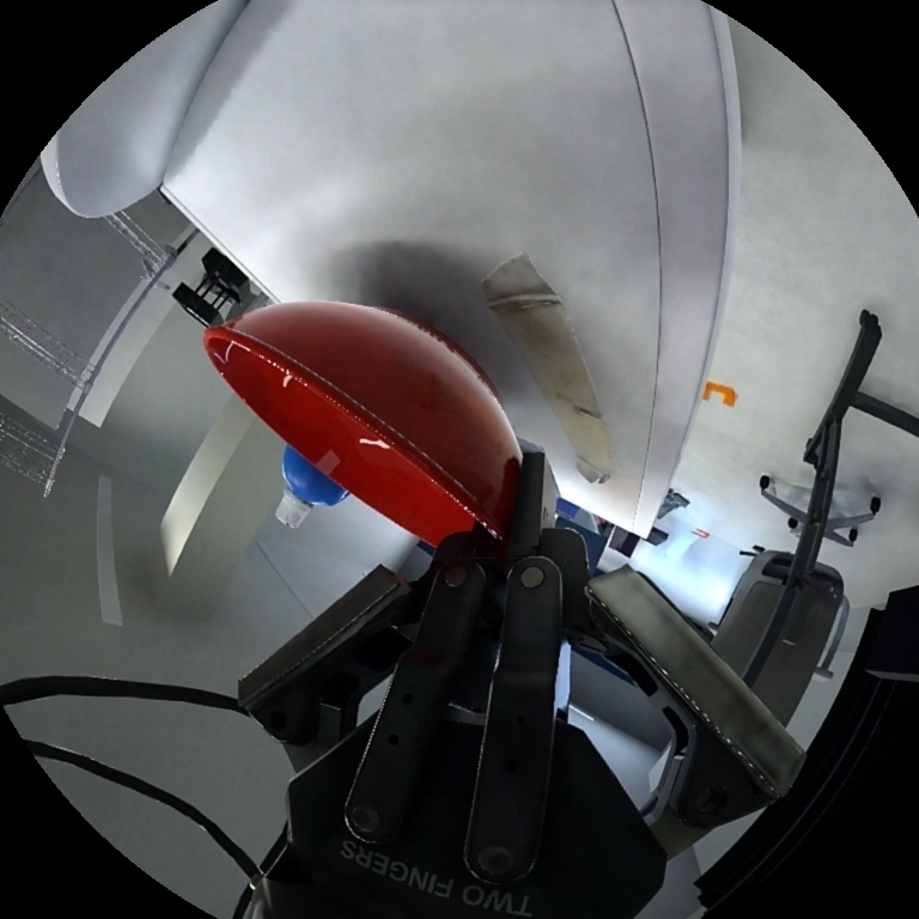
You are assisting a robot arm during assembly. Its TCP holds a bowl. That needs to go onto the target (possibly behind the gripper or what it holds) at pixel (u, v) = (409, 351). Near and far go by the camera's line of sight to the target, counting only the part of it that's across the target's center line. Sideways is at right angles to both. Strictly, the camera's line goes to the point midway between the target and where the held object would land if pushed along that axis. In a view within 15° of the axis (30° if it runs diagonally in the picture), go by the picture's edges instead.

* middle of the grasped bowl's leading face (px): [420, 383]
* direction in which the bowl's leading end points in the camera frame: [0.52, -0.79, 0.32]
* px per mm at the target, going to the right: 2.0
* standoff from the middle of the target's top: 13.6 mm
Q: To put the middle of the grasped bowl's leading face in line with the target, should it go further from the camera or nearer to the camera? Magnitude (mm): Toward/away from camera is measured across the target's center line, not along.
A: further, 12.7 mm
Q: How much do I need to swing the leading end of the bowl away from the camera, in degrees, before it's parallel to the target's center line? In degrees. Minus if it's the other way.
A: -9
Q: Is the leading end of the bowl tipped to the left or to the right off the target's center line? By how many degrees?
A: right, 3°
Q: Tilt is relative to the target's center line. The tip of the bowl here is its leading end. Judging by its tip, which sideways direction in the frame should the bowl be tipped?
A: Left
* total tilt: 10°
